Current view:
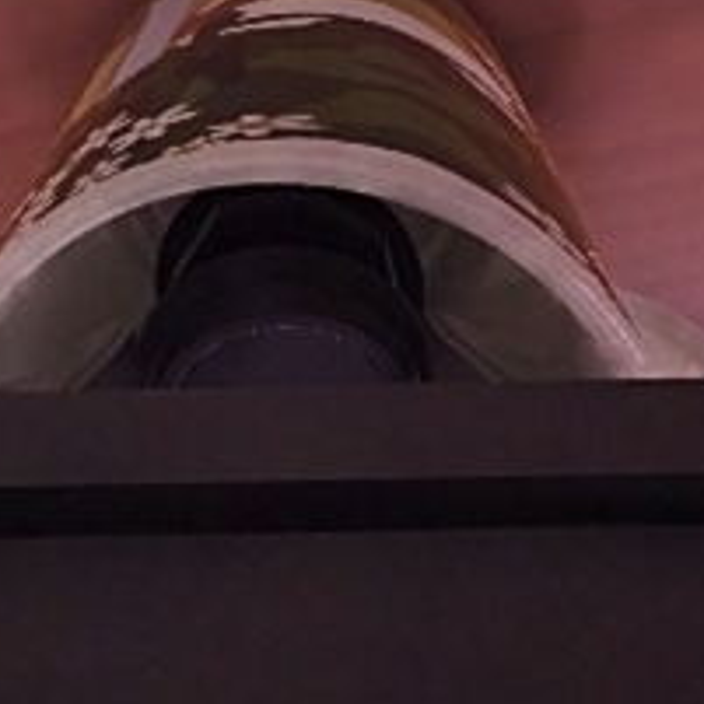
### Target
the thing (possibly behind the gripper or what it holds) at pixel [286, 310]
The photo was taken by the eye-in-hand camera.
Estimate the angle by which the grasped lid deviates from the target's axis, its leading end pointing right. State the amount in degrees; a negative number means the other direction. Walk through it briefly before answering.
Leading end at (282, 368)
10 mm back along its center line: (285, 443)
If it were straight, that would be at (279, 431)
The difference has a component of 7.2 px right
At about 8.95 px/mm, that's 7.2 / 8.95 = 0.8 mm
Its back end leans asin(0.8 / 10) = 5° that way, so its leading end points left
=> -5
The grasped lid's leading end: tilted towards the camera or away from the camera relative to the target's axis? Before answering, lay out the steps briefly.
If it were straight, the grasped lid would be seen about 38° from end-on
It's seen about 47° from end-on
Its back end leans 47 - 38 = 9° away from the camera, so its leading end points towards the camera
=> Towards
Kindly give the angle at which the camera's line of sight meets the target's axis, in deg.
36°
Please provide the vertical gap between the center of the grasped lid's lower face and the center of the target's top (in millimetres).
9.1 mm
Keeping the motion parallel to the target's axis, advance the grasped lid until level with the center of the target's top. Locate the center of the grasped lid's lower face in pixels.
(284, 317)
